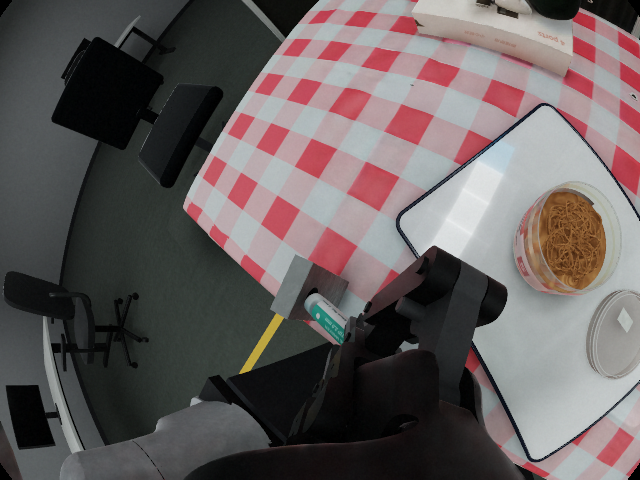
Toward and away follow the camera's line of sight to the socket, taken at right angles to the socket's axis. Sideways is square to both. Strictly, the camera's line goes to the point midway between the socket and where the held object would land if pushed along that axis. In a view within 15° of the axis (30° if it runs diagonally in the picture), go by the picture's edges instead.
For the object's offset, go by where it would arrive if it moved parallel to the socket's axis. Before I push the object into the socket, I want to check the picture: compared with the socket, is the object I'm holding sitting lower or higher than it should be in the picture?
lower
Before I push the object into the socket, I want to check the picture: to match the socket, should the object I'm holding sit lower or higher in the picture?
higher
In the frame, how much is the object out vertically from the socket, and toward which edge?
2 mm, toward the bottom edge
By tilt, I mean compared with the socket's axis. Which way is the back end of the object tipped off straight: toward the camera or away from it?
The back end is tipped toward the camera.
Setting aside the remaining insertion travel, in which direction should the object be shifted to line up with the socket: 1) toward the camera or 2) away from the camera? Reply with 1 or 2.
2
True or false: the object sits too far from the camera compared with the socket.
False
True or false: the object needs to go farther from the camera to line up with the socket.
True
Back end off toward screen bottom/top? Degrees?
Toward screen bottom, 12°
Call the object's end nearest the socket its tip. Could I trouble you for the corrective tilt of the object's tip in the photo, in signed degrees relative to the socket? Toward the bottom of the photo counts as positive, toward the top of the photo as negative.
+12°
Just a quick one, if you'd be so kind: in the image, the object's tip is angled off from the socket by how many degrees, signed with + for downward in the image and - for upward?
-12°
